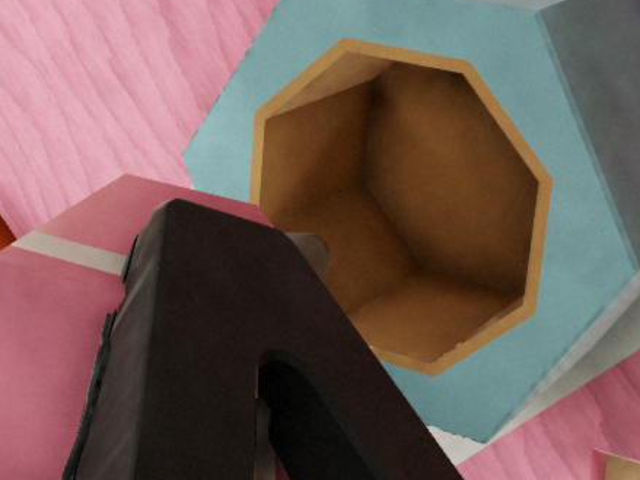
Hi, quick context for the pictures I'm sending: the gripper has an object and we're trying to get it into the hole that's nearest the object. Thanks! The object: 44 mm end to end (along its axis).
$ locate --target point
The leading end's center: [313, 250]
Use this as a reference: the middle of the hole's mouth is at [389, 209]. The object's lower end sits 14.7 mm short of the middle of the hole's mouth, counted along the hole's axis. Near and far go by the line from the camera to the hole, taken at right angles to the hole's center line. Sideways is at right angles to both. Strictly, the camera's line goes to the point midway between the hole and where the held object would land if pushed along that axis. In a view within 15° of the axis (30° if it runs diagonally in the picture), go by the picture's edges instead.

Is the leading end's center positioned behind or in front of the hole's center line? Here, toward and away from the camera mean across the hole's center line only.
Behind
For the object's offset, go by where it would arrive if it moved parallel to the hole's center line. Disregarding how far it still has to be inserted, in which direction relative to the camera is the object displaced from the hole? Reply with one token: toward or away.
away
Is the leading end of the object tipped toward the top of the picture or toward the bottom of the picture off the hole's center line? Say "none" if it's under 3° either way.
Up
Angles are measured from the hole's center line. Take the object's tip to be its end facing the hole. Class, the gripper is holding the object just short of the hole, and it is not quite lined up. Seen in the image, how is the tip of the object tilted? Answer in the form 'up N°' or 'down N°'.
up 6.9°
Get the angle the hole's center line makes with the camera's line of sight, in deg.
30.9°
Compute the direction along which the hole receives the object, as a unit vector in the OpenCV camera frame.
[0.54, -0.23, 0.81]
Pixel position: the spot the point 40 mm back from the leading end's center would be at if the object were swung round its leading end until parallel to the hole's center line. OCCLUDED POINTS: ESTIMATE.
[69, 381]
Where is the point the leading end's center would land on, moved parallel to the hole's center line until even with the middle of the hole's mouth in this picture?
[379, 215]
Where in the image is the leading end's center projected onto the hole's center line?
[323, 244]
